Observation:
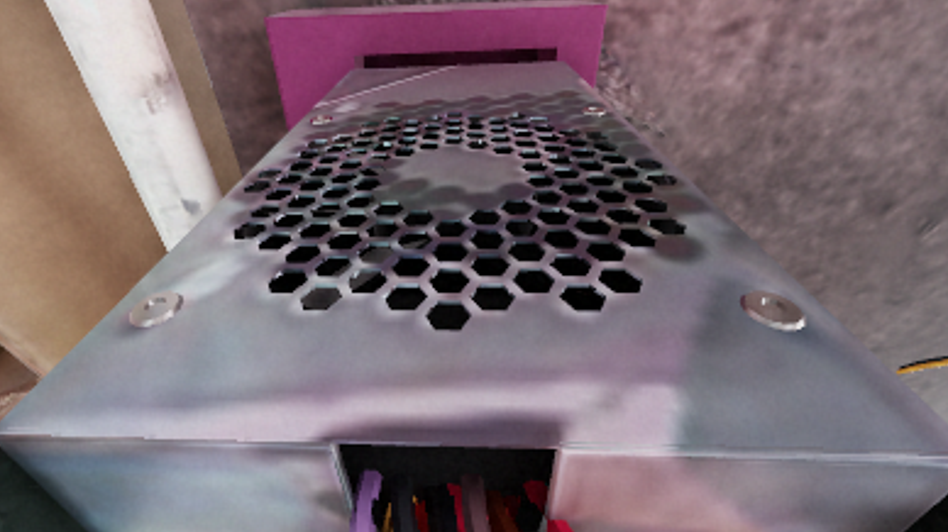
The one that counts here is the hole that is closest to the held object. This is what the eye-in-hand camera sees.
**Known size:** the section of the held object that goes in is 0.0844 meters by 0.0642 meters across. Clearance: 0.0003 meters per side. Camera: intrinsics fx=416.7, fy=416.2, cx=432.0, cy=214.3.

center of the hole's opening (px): (455, 127)
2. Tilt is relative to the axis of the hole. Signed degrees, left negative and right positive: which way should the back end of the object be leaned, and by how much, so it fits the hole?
+5°
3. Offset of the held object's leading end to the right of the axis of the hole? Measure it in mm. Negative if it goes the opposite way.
-0.8
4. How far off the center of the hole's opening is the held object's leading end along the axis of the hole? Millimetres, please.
Hard to tell at this size: about 8 to 28 mm. A closer look would settle it.
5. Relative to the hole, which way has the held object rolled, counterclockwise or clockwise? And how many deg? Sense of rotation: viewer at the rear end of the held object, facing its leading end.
1 deg counterclockwise
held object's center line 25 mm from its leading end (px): (457, 166)
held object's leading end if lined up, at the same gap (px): (457, 136)
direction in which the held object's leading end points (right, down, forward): [0.05, -0.52, 0.85]
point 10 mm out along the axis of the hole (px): (457, 135)
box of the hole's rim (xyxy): [352, 47, 558, 195]
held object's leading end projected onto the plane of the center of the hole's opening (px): (455, 133)
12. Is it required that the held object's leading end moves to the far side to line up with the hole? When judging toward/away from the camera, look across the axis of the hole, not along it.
no
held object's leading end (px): (457, 142)
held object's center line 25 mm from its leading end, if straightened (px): (462, 165)
